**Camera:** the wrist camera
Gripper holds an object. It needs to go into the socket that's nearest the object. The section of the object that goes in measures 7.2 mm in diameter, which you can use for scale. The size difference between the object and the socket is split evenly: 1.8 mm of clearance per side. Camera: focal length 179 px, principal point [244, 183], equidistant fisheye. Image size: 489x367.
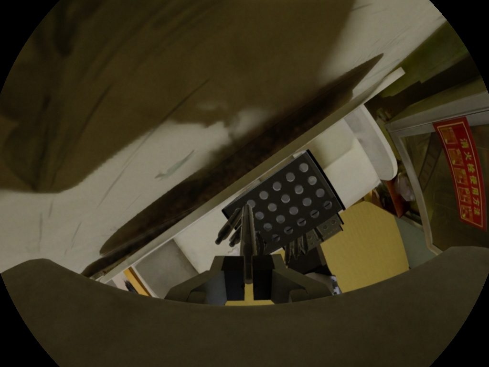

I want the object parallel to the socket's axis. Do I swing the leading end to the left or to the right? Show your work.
Leading end at [247, 204]
50 mm back along its center line: [247, 218]
If it were straight, that would be at [236, 217]
The difference has a component of 10.9 px to the right
At about 1.03 px/mm, that's 10.9 / 1.03 = 10.6 mm
Its tail end leans asin(10.6 / 50) = 12° that way, so its leading end points to the left
So: right
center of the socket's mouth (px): [251, 203]
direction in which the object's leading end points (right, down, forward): [0.01, -0.14, 0.99]
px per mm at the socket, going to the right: 0.8
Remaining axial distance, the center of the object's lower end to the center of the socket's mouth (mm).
Unclear from this far: roughly 0 to 21 mm. A closer look would help.
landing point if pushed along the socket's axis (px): [249, 202]
